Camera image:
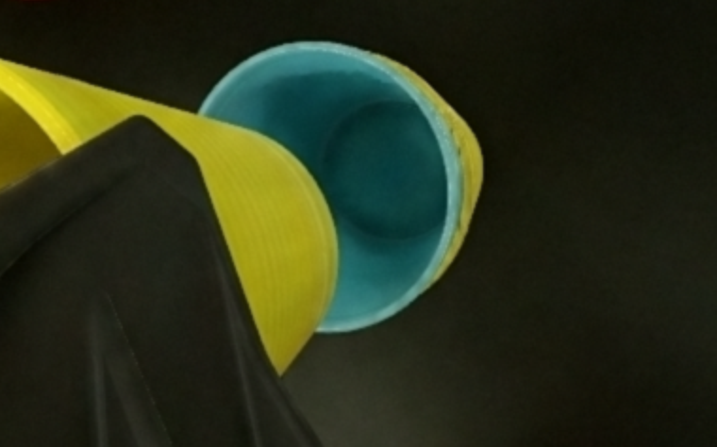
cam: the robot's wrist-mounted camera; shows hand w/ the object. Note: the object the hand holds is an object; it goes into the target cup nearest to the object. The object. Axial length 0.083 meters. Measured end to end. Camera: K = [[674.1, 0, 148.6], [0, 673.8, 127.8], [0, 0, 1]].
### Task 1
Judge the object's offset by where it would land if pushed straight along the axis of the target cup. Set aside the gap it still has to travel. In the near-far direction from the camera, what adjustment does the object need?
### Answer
Move it nearer the camera.
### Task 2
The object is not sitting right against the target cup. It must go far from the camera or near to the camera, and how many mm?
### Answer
Near to the camera, by 7.0 mm.
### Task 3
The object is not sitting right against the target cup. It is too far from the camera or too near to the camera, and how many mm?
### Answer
Too far from the camera, by 7.0 mm.
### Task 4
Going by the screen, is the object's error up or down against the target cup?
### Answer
The error is down on the screen.
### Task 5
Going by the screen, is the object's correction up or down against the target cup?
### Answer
The correction is up on the screen.
